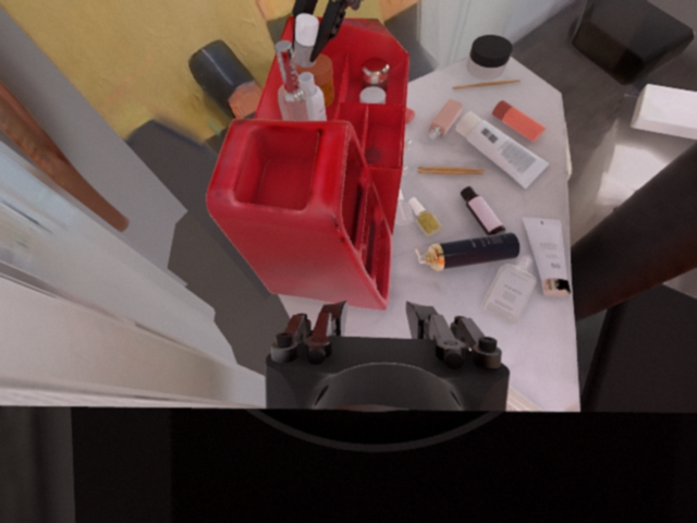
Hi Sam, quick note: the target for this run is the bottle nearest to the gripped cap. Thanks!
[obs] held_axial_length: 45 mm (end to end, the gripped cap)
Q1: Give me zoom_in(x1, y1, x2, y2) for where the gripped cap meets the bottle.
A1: zoom_in(250, 10, 360, 120)
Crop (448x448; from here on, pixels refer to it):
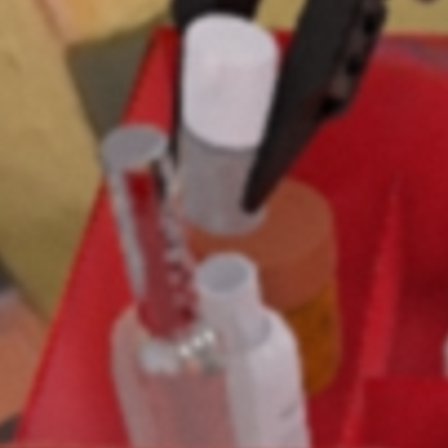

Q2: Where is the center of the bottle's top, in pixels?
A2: (223, 274)

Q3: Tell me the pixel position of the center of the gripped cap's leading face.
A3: (220, 211)

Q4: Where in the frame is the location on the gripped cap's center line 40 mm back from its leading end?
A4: (231, 57)

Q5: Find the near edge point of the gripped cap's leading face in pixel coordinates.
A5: (225, 237)

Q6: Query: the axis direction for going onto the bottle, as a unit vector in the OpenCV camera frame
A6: [0.05, 0.44, 0.90]

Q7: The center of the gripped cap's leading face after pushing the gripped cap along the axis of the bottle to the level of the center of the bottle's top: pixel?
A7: (232, 280)

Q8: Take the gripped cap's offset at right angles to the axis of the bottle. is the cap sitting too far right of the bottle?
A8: yes

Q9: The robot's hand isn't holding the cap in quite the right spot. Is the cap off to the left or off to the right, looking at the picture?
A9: It's off to the right.

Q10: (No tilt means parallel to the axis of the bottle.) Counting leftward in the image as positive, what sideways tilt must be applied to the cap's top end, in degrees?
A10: 14°

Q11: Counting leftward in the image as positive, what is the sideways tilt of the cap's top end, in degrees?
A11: -14°

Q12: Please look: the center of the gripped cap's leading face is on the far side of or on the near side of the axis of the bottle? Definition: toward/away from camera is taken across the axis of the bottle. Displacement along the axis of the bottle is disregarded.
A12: Near side

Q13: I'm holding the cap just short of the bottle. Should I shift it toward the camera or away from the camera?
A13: I should shift it away from the camera.
